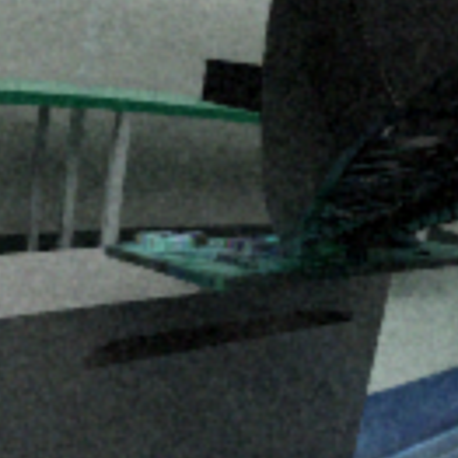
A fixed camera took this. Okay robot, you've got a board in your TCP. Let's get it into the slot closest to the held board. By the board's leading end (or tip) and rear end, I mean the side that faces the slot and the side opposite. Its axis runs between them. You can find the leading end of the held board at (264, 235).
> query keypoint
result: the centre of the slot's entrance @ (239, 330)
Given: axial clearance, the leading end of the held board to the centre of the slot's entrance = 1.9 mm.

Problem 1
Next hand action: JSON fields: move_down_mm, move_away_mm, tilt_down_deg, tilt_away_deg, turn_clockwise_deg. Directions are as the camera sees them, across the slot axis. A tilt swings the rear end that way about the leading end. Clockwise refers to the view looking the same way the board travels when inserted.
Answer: {"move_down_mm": 18.1, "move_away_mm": 7.8, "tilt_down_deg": 8, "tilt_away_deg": 4, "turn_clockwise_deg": 0}
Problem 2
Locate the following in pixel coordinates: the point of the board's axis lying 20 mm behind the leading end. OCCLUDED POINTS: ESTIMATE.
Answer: (341, 250)
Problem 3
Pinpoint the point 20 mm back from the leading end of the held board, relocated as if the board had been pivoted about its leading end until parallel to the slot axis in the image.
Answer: (338, 269)
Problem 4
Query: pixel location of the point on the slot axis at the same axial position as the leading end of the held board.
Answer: (245, 334)
